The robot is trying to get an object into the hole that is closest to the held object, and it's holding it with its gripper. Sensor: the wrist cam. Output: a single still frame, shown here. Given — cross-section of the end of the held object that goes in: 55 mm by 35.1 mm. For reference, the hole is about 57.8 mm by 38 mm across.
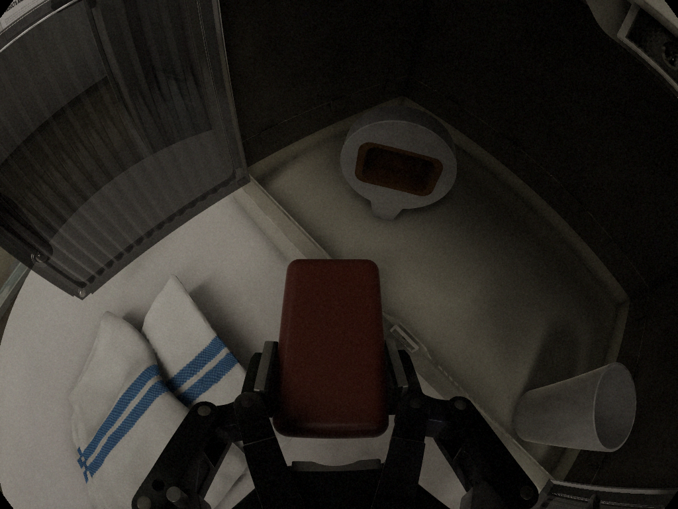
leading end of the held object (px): (333, 270)
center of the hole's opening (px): (397, 170)
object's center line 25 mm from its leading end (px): (332, 305)
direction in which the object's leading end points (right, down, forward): [0.00, -0.80, 0.60]
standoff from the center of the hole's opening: 101 mm
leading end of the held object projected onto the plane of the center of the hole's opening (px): (362, 163)
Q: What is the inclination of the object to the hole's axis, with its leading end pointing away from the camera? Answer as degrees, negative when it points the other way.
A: +7
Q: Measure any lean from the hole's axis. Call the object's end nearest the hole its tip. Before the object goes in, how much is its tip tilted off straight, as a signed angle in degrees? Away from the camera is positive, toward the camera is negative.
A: +7°
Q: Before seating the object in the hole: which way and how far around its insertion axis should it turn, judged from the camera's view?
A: clockwise 4°
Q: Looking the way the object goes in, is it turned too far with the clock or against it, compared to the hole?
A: Against it
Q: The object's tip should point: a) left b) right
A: b
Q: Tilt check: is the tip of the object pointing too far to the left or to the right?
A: left
